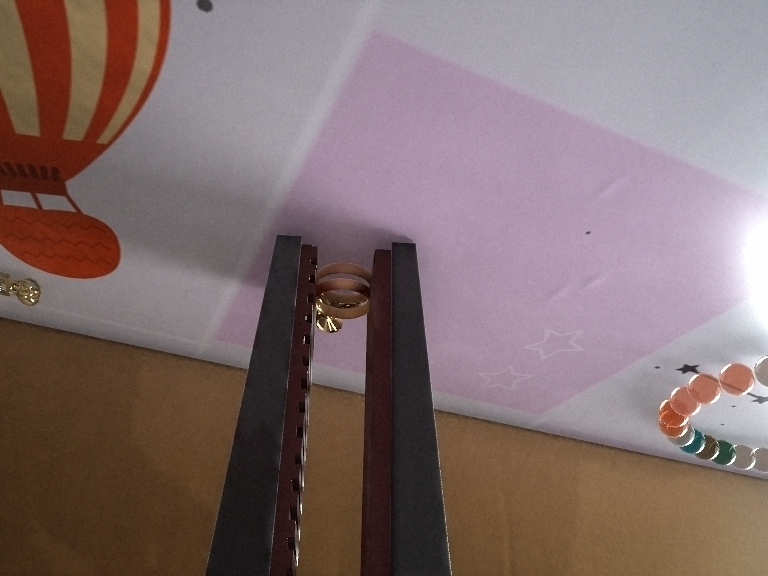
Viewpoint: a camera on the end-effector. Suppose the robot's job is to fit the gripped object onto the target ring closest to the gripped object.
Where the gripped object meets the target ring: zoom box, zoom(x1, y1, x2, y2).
zoom(280, 230, 390, 340)
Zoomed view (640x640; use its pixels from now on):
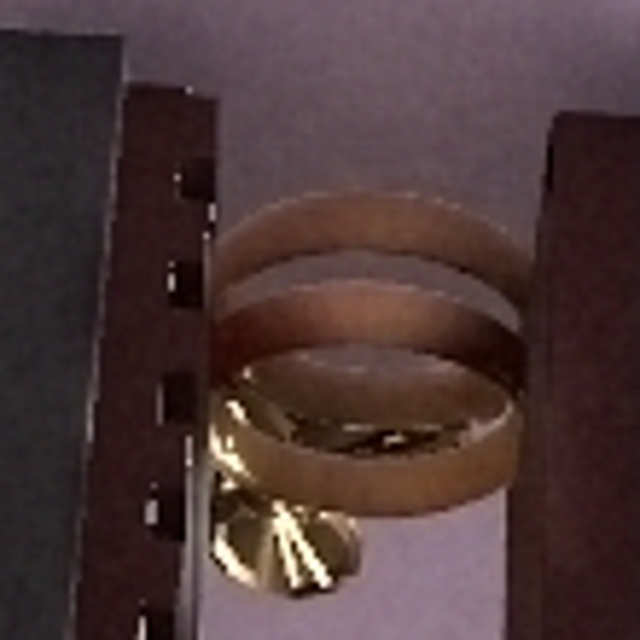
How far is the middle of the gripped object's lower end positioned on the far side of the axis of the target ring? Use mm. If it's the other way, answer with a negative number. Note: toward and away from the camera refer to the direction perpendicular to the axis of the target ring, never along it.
+0.3
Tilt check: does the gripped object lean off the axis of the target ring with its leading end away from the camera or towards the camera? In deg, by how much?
0 degrees
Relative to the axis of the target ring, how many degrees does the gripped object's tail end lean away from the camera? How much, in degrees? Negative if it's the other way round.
0
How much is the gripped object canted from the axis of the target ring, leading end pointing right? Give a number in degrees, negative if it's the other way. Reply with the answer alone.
-1
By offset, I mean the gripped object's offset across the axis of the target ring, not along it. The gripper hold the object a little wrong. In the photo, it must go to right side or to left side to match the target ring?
Right side
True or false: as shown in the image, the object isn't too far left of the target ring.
False
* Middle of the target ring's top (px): (382, 346)
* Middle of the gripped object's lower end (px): (357, 376)
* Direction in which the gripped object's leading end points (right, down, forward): [0.01, -0.84, 0.54]
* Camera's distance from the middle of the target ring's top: 13.3 cm
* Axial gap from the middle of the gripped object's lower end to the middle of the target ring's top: 1.2 mm
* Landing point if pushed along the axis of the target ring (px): (360, 348)
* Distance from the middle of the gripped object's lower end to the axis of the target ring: 0.8 mm
